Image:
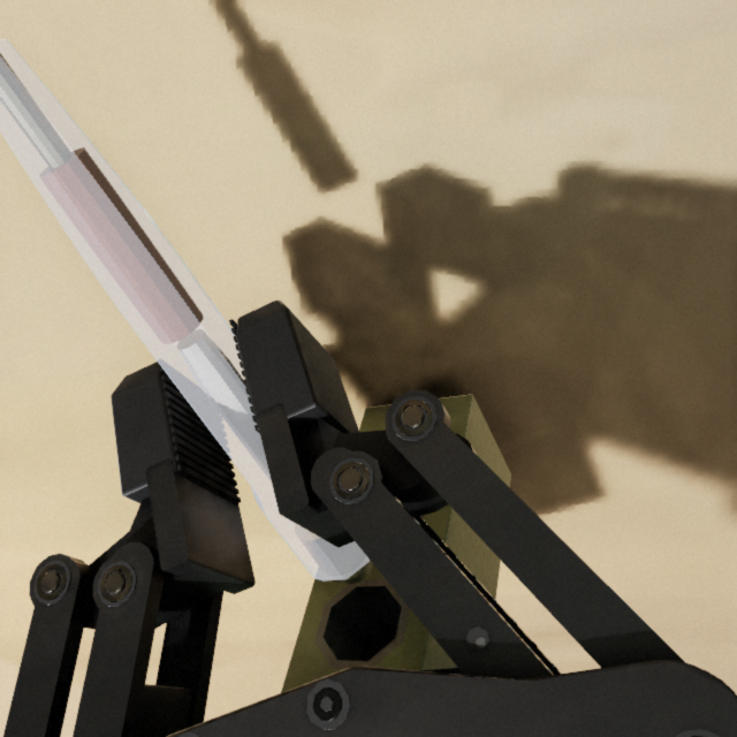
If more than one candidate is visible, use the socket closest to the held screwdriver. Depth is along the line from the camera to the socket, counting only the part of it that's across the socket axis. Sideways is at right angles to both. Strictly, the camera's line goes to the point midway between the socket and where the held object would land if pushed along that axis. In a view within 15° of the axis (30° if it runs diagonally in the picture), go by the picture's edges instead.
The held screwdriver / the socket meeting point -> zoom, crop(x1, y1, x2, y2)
crop(200, 317, 620, 737)
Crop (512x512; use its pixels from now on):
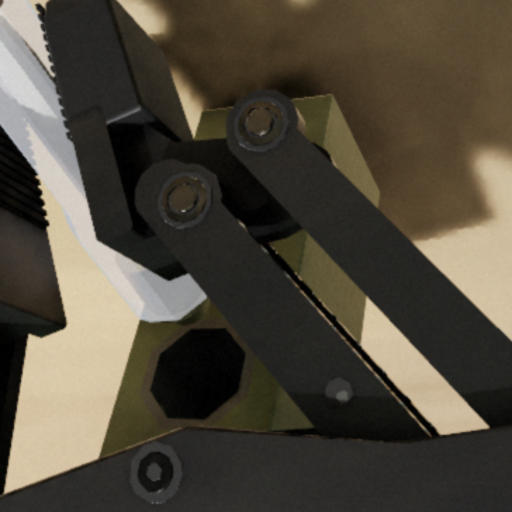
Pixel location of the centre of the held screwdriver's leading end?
[192, 309]
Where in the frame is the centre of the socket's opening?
[197, 372]
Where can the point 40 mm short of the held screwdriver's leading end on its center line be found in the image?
[43, 104]
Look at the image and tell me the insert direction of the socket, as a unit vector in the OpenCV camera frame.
[0.40, 0.69, 0.60]
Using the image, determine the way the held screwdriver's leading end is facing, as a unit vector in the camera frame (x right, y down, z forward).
[0.44, 0.74, 0.51]
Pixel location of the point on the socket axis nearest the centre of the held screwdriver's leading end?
[175, 344]
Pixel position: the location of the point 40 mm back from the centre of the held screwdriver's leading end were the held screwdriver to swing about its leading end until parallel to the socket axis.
[50, 123]
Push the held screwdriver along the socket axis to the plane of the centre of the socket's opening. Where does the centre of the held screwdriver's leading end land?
[213, 337]
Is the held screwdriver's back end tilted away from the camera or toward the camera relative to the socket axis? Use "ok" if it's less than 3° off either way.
Away
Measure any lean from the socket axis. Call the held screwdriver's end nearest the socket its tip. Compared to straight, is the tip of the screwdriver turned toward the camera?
Yes
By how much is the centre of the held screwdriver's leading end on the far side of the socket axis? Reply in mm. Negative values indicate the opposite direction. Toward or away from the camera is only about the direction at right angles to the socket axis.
+2.8
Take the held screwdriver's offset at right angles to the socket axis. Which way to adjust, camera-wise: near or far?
Near.
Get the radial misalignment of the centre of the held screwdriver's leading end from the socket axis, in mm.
5.6 mm
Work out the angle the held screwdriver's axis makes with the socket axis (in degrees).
6°
